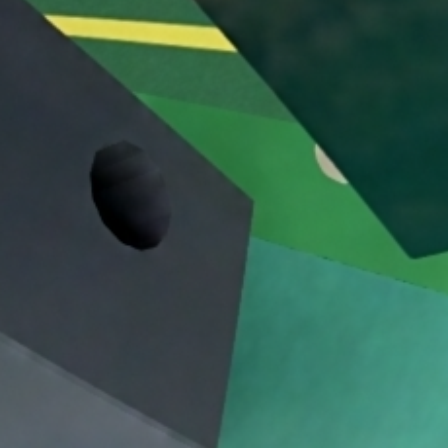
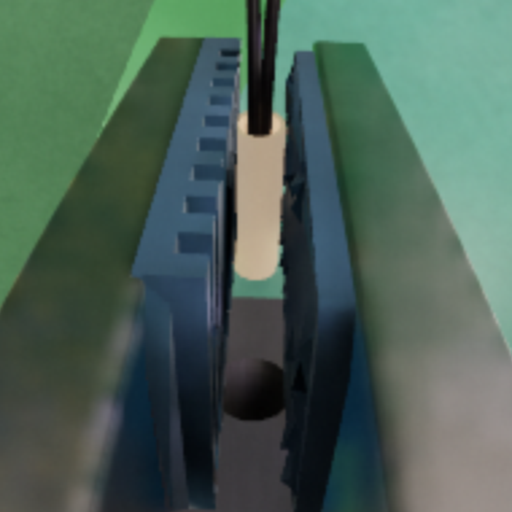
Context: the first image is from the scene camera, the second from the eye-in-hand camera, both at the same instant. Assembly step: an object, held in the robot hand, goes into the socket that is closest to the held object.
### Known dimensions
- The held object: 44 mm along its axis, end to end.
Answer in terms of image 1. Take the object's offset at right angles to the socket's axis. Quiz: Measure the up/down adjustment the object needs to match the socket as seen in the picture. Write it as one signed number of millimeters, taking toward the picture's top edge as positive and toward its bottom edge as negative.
+3 mm
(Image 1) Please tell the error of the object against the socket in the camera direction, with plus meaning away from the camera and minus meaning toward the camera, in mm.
+3 mm
